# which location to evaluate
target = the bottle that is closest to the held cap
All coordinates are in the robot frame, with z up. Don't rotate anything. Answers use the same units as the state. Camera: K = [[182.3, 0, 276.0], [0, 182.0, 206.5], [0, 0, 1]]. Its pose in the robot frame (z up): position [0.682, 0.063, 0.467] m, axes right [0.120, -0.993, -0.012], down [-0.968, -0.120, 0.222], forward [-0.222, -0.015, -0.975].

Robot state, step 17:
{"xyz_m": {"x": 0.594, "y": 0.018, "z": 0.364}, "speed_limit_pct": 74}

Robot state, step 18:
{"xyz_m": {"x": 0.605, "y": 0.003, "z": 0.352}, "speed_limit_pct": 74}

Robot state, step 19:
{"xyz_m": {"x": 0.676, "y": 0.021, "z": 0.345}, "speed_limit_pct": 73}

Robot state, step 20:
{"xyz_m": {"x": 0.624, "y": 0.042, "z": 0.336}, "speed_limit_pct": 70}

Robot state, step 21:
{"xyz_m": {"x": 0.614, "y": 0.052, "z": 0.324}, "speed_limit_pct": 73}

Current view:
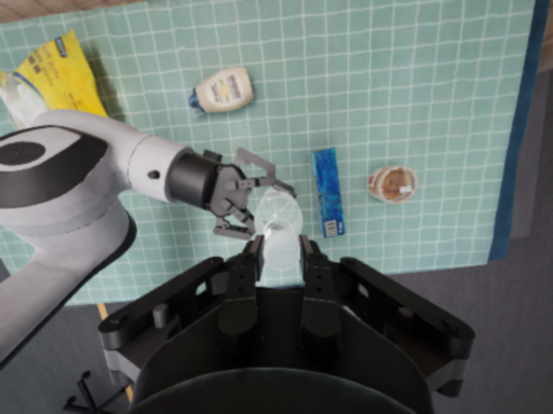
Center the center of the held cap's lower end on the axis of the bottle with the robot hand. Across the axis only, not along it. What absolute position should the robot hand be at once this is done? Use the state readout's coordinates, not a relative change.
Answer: {"x": 0.616, "y": 0.055, "z": 0.324}

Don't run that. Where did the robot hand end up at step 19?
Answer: {"x": 0.676, "y": 0.021, "z": 0.345}

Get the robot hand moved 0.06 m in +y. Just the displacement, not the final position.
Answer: {"x": 0.000, "y": 0.060, "z": 0.000}
